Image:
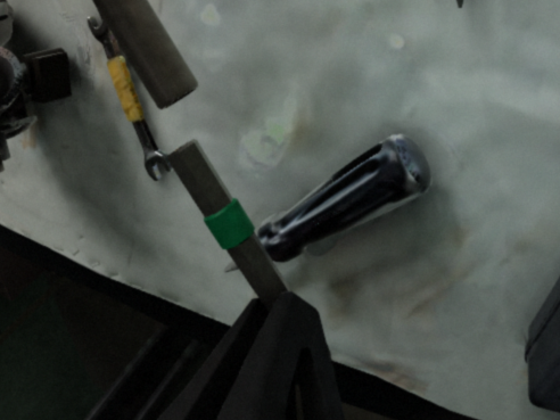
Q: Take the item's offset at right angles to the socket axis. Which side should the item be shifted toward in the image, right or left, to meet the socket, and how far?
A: Right, 7 mm
